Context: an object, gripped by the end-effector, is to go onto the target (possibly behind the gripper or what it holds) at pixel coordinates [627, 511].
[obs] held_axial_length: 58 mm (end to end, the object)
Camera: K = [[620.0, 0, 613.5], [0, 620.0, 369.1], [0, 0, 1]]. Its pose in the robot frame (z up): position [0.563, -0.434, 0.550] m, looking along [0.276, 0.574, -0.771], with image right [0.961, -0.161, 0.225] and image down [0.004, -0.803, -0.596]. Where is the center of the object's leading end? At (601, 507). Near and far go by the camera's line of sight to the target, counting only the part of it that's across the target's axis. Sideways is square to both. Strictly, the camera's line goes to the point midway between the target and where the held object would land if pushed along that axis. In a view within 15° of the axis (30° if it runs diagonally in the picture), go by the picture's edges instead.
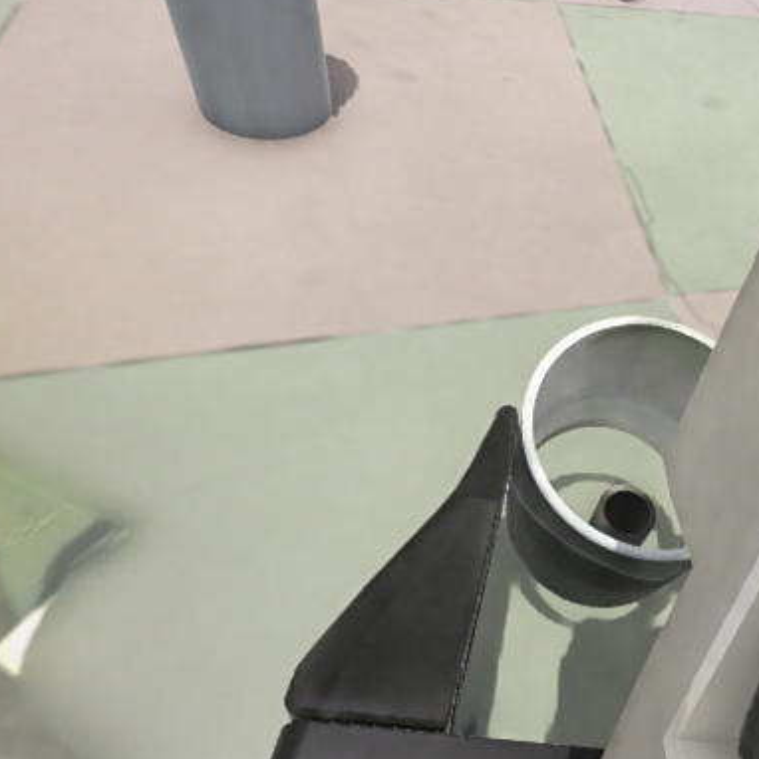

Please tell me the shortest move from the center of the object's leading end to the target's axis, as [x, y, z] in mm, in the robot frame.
[9.4, 0.9, 0.0]
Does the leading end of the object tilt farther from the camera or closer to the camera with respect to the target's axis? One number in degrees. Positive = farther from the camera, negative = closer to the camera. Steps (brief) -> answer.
If it were straight, the object would be seen about 28° from end-on
It's seen about 20° from end-on
Its top leans 28 - 20 = 8° closer to the camera, so its leading end points farther from the camera
Answer: 8
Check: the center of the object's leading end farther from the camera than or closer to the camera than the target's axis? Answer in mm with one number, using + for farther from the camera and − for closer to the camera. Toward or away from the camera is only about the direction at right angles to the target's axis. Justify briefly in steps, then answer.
Leading end at (601, 507), target at (627, 511)
Gap along the axis ≈ 5.6 mm
Pushed straight on, it lands at (597, 515)
Its miss has a component of 18.8 px closer to the camera
Scale that way ≈ 3.07 px/mm
Offset = 18.8 / 3.07 = 6.1 mm
Answer: -6.1
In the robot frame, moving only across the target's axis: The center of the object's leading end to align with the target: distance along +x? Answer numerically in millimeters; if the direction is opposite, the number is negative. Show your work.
Move right ≈ 7.1 mm, along [0.82, -0.58, 0.00]
Move farther from the camera ≈ 6.1 mm, along [0.58, 0.82, 0.00]
x: 7.1 × 0.82 + 6.1 × 0.58 = 9.4 mm
Answer: 9.4
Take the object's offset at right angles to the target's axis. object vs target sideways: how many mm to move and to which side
7.1 mm, right
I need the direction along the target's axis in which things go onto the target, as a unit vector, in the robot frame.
[0.00, 0.00, -1.00]
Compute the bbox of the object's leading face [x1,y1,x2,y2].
[505, 421, 691, 607]
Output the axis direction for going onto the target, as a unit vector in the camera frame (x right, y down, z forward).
[-0.22, 0.60, 0.77]
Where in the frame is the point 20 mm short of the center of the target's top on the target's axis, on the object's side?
(645, 480)
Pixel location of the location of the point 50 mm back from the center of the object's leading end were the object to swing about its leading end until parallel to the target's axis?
(647, 412)
